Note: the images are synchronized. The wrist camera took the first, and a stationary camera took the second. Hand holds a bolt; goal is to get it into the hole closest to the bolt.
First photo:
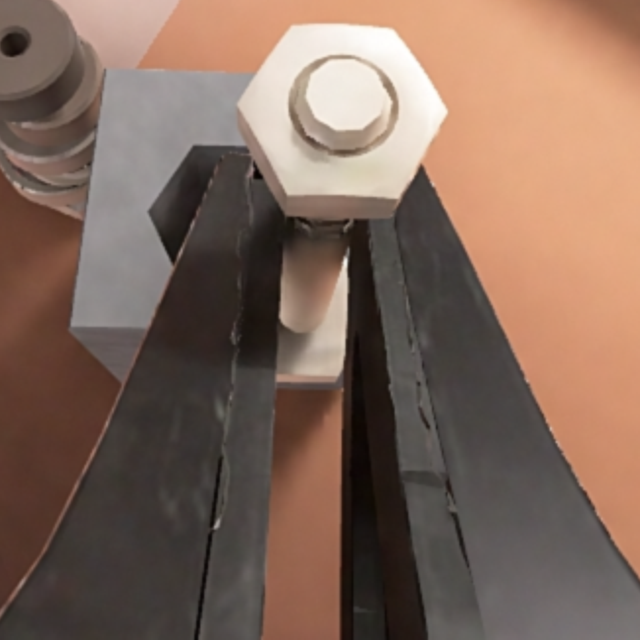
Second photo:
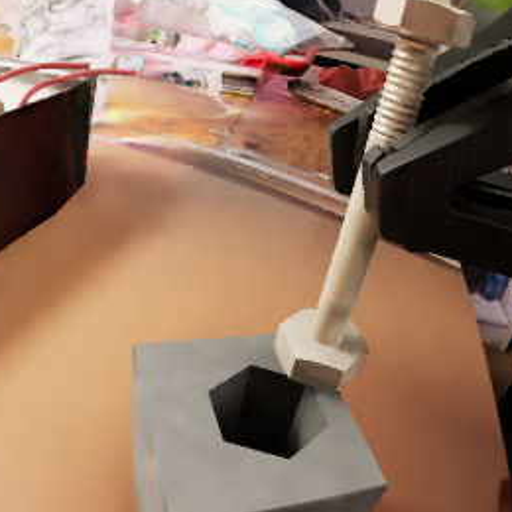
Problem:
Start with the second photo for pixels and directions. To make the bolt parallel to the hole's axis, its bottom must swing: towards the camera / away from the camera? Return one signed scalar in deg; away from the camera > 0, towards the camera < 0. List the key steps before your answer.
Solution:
Bottom at (317, 360)
50 mm back along its center line: (402, 95)
If it were straight, that would be at (405, 96)
The difference has a component of 0.1 px away from the camera
At about 1.21 px/mm, that's 0.1 / 1.21 = 0.1 mm
Its rear end leans asin(0.1 / 50) = 0° that way
Final answer: 0

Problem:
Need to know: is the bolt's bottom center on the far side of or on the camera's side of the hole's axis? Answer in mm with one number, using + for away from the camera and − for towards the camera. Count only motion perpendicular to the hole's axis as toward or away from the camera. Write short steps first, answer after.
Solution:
The second photo: bottom at (317, 360), hole at (268, 408)
The first photo: bottom at (300, 317), hole at (228, 213)
Let g be the gap along the axis, d the offset away from the second photo's camera, and s the offset to the right in the second photo
s ≈ 5.4 mm
In the second photo it looks 11.2 mm out along the axis: 0.67 g + 0.74 d - 0.04 s = 11.2
In the first photo it looks -13.4 mm out along the axis: 0.29 g - 0.65 d - 0.7 s = -13.4
Solving: g = 0.5 mm, d = 15.0 mm
Final answer: 15.0
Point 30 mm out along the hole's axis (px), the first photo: (218, 124)
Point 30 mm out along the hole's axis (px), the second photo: (313, 256)
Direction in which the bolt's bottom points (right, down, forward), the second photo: [-0.17, 0.72, 0.68]
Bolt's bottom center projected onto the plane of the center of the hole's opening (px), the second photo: (316, 361)
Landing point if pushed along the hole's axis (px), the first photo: (300, 318)
